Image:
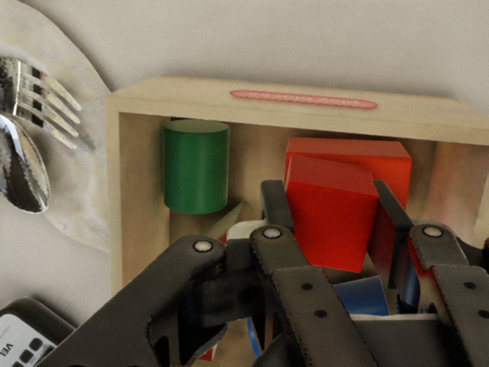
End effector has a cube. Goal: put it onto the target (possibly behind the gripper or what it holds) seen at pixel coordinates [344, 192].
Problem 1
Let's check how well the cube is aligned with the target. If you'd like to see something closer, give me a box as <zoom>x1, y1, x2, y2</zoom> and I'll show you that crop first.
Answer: <zoom>180, 40, 460, 320</zoom>
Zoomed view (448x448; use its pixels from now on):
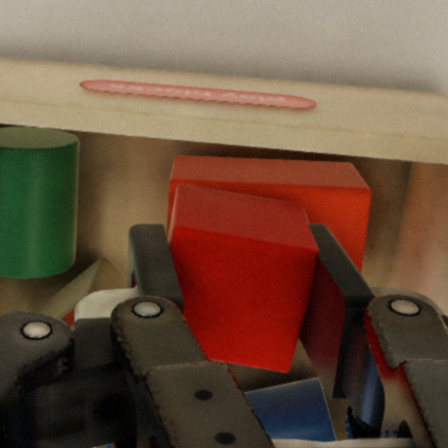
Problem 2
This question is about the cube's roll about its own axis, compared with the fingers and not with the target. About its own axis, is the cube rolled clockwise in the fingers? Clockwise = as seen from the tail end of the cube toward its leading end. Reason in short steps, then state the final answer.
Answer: Across its leading end, its midline runs from (167,238) to (289,259)
Square in the fingers, that would run from (166,245) to (291,252)
So it's rolled about 7° clockwise
=> yes
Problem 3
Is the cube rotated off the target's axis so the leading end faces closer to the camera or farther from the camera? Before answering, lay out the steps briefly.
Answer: If it were straight, the cube would be seen about 20° from end-on
It's seen about 23° from end-on
Its tail end leans 23 - 20 = 3° farther from the camera, so its leading end points closer to the camera
=> closer
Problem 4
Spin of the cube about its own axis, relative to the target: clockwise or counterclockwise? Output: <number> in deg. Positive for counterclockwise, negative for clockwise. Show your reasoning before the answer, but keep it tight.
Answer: Across its leading end, its midline runs from (167,238) to (289,259)
Matched to the target, that would run from (166,245) to (291,251)
So it's rolled about 7° clockwise
=> -7
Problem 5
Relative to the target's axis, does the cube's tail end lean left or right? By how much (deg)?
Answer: right, 1°
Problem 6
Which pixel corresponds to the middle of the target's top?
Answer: (264,244)
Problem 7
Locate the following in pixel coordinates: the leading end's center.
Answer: (228,248)
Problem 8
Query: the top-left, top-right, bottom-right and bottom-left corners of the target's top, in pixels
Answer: (168,181), (373,190), (358,306), (163,294)
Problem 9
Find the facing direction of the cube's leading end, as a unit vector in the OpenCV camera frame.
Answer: [0.12, -0.37, 0.92]
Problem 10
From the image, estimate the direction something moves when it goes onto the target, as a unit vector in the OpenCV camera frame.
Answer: [0.14, -0.32, 0.94]
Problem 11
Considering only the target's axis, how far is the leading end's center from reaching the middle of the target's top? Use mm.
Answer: 1.6 mm
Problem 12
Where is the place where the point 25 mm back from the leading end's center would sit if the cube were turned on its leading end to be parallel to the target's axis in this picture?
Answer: (230,288)
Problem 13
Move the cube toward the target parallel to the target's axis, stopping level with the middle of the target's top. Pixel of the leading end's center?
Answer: (228,246)
